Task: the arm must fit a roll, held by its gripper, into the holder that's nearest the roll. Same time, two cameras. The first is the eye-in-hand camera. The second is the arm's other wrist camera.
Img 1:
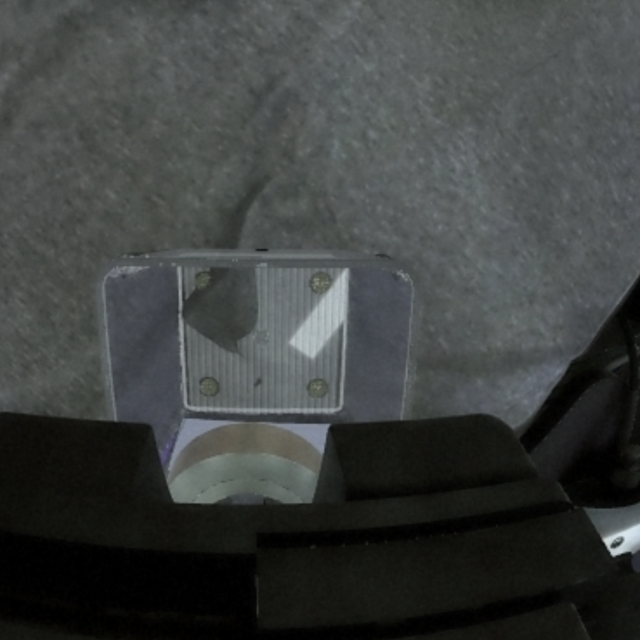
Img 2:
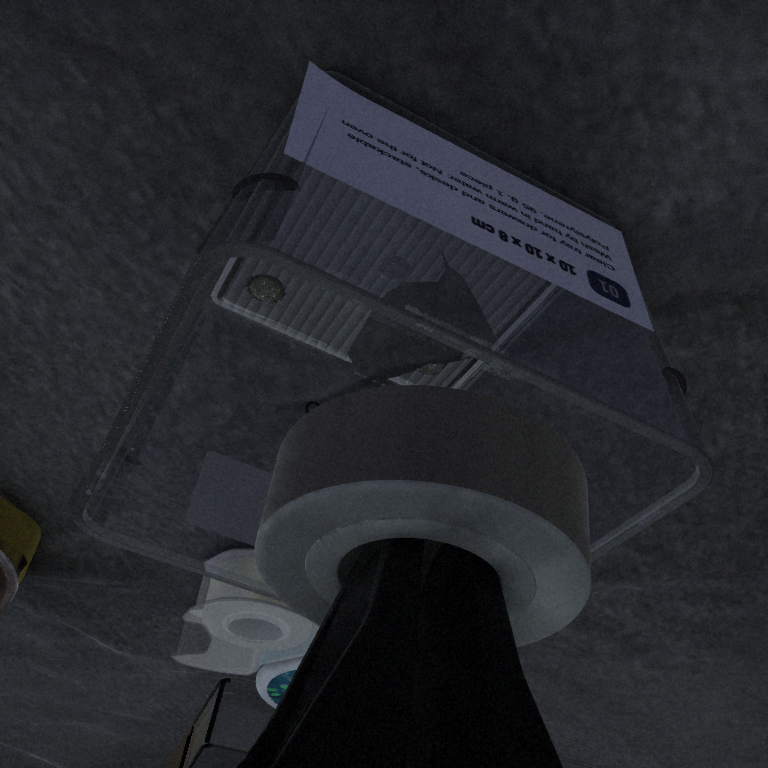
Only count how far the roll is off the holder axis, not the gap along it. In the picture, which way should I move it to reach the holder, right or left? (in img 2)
left
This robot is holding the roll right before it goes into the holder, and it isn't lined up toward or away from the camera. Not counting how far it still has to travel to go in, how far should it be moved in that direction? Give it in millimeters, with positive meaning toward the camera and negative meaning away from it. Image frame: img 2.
-21.8 mm
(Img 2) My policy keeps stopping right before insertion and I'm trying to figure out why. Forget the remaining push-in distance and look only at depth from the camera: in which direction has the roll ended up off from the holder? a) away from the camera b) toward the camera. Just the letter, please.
b
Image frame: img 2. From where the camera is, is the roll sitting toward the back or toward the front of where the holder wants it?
front
